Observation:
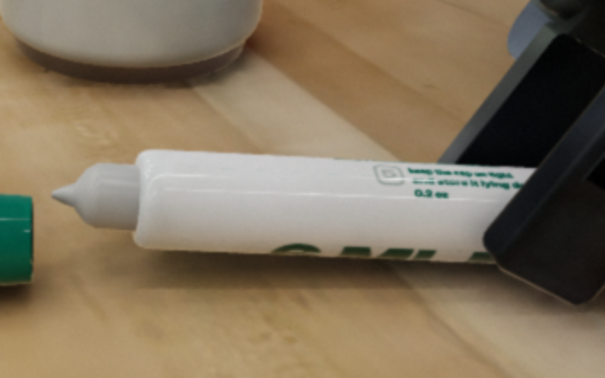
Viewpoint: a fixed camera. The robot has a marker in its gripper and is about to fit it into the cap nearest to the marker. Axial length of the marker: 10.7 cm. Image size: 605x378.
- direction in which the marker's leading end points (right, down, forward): [-1.00, -0.05, -0.08]
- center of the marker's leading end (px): (51, 194)
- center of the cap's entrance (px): (32, 239)
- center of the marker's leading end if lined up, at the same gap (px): (51, 239)
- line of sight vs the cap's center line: 89 deg
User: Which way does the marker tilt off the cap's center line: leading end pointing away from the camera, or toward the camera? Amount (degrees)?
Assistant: toward, 3 deg
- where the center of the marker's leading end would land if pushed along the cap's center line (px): (32, 194)
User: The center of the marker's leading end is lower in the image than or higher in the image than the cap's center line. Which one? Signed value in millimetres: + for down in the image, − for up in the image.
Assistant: -7.8
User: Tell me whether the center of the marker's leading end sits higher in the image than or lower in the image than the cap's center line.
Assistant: higher
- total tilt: 4 deg
